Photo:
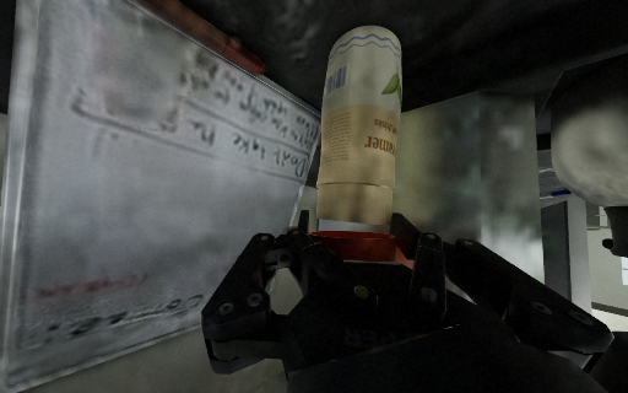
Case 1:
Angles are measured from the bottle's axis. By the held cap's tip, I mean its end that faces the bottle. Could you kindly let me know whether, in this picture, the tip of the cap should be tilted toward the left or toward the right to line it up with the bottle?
The tip should be tilted toward the right.

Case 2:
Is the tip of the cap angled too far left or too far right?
Too far left

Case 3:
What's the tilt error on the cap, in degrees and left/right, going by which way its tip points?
4° left
